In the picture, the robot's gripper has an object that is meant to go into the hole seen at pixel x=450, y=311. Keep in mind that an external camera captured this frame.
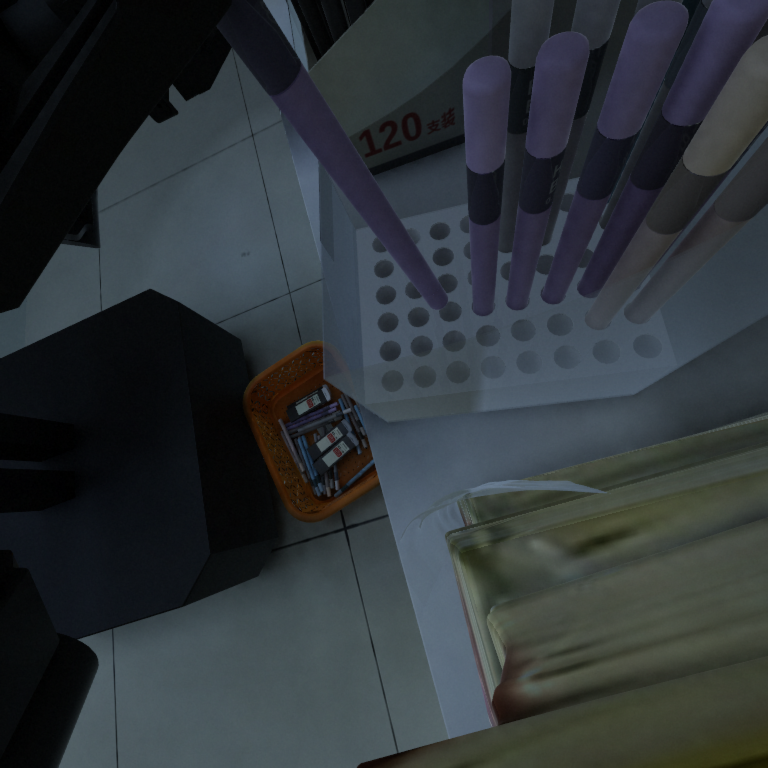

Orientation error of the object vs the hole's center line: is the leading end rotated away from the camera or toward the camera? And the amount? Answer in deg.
toward, 2 degrees
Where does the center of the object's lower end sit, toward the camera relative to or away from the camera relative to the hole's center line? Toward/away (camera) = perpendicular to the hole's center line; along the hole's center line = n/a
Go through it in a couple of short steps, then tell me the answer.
Leading end at (439, 301), hole at (450, 311)
Gap along the axis ≈ 3.3 mm
Pushed straight in, it lands at (440, 305)
Its miss has a component of 8.0 px away from the camera
Scale that way ≈ 2.1 px/mm
Offset = 8.0 / 2.1 = 3.8 mm
Answer: away
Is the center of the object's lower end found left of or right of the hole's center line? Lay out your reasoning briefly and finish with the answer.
Leading end at (439, 301), hole at (450, 311)
Gap along the axis ≈ 3.3 mm
Pushed straight in, it lands at (440, 305)
Its miss has a component of 8.8 px left
Scale that way ≈ 2.38 px/mm
Offset = 8.8 / 2.38 = 3.7 mm
Answer: left
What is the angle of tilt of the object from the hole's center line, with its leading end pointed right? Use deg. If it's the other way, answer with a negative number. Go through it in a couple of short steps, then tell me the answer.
Leading end at (439, 301)
50 mm back along its center line: (389, 229)
If it were straight, that would be at (421, 223)
The difference has a component of 33.2 px left
At about 3.34 px/mm, that's 33.2 / 3.34 = 9.9 mm
Its back end leans asin(9.9 / 50) = 11° that way, so its leading end points right
Answer: 11
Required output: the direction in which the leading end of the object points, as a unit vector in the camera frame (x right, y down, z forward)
[0.44, 0.25, 0.86]
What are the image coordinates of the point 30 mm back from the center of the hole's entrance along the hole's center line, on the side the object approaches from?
(443, 273)
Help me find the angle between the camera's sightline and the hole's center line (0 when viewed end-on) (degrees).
26 degrees
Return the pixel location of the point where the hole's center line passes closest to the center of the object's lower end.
(449, 307)
